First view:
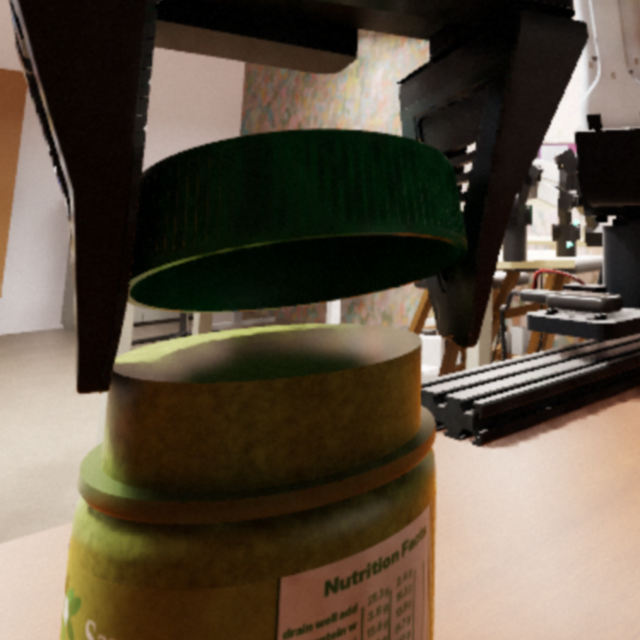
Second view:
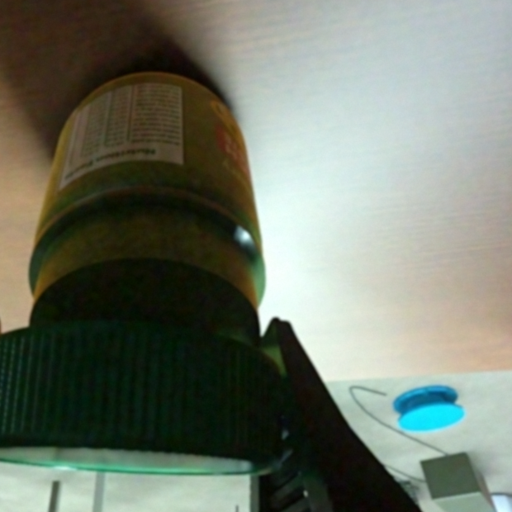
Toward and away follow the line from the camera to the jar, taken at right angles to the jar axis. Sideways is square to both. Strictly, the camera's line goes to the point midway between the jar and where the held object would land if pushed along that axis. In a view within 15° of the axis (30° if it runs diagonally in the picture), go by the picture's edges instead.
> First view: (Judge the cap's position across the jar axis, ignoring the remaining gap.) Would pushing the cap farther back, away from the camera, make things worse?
No
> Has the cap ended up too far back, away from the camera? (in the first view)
No
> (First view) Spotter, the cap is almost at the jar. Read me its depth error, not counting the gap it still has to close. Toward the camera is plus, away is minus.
+5.8 mm
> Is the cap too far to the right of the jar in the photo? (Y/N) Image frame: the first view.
Y
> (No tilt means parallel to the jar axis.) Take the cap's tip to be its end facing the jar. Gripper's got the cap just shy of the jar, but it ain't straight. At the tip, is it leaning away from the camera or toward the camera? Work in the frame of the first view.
Toward
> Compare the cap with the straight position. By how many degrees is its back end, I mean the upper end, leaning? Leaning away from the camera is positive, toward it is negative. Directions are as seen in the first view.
+16°
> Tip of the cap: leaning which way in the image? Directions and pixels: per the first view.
Right
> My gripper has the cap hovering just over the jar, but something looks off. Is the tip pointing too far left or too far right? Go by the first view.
Too far right.
